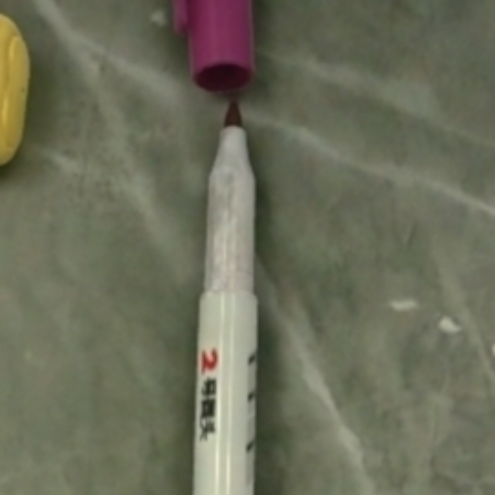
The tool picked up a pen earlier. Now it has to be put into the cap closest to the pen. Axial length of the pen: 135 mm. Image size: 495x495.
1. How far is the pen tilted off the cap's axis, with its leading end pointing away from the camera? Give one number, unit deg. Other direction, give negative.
7

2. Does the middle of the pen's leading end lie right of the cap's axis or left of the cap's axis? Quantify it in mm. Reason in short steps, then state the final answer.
Leading end at (233, 102), cap at (223, 77)
Gap along the axis ≈ 3.4 mm
Pushed straight in, it lands at (232, 82)
Its miss has a component of 9.2 px right
Scale that way ≈ 5.72 px/mm
Offset = 9.2 / 5.72 = 1.6 mm
Final answer: Right, 1.6 mm

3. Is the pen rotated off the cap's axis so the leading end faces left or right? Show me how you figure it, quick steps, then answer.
Leading end at (233, 102)
50 mm back along its center line: (226, 383)
If it were straight, that would be at (251, 389)
The difference has a component of 25.0 px left
At about 5.63 px/mm, that's 25.0 / 5.63 = 4.4 mm
Its tail end leans asin(4.4 / 50) = 5° that way, so its leading end points right
Final answer: Right
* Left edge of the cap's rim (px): (196, 80)
